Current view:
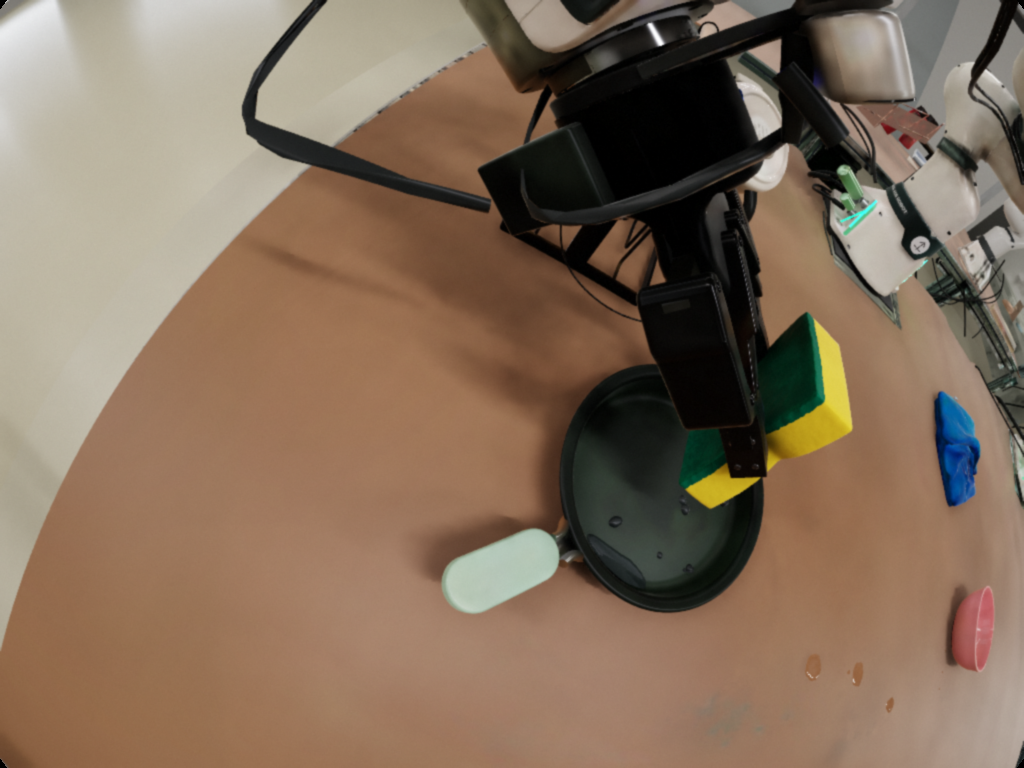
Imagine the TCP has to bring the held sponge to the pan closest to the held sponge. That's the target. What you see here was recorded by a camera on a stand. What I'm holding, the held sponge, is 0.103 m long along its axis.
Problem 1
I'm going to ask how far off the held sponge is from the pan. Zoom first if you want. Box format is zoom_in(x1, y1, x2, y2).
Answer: zoom_in(520, 190, 990, 660)
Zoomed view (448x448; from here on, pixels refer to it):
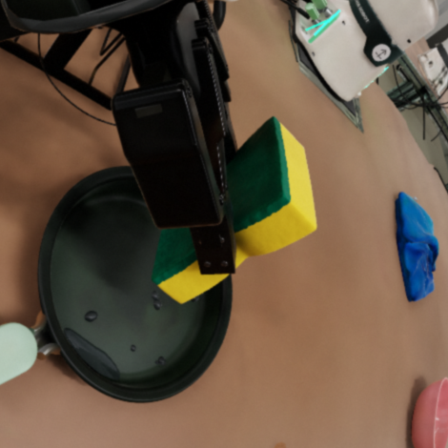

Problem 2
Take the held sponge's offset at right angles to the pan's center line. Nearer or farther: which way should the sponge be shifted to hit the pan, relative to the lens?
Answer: Nearer

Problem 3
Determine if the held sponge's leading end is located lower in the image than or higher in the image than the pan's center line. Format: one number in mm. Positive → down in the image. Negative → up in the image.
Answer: -15.2

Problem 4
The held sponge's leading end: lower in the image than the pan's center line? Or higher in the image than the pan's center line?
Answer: Higher

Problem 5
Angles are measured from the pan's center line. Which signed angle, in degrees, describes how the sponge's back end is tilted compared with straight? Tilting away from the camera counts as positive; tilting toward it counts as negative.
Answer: +8°

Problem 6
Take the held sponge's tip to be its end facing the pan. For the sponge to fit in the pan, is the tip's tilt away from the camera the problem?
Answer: No

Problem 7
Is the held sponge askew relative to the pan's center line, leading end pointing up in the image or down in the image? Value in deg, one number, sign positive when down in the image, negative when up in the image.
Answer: 9
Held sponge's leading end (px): [174, 248]
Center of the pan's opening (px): [151, 279]
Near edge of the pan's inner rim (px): [51, 312]
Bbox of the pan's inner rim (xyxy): [47, 174, 227, 394]
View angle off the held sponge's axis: 52 degrees
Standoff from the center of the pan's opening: 18.7 mm
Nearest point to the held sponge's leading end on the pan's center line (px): [168, 274]
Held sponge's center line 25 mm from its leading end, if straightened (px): [199, 238]
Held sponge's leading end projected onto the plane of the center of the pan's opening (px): [157, 254]
